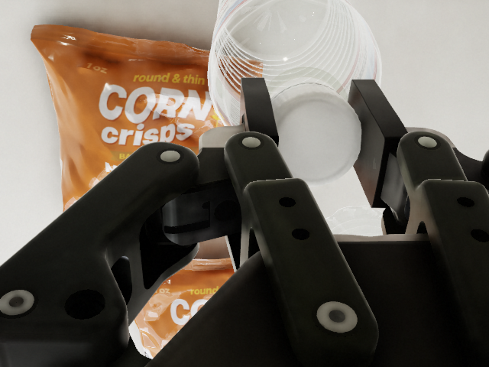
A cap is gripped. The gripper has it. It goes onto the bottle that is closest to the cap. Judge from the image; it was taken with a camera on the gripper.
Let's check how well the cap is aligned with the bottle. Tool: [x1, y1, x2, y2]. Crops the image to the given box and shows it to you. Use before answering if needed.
[250, 50, 420, 220]
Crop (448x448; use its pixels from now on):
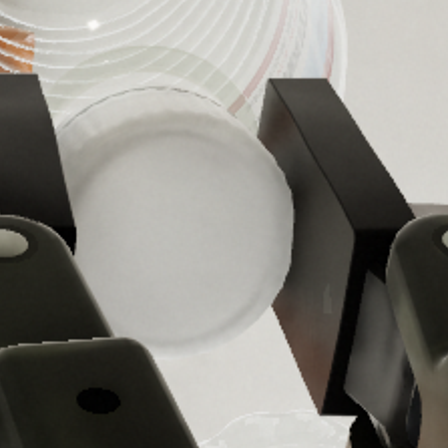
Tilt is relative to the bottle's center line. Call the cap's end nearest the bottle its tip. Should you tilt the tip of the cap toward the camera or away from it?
toward
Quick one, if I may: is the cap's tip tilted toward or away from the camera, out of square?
Away
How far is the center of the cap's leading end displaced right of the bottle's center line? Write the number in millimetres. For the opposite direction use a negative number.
0
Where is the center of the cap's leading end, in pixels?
(147, 206)
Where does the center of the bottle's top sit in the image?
(141, 168)
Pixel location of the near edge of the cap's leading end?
(114, 88)
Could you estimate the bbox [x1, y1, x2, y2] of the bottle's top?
[18, 49, 264, 278]
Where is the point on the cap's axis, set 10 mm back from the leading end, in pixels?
(162, 230)
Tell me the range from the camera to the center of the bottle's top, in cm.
18.3 cm
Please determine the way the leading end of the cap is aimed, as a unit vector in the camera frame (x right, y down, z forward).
[-0.06, -0.35, 0.93]
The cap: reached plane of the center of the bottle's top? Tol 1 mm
No
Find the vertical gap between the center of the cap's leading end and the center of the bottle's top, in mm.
12
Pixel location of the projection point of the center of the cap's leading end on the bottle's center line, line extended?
(151, 206)
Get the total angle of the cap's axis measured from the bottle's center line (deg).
9
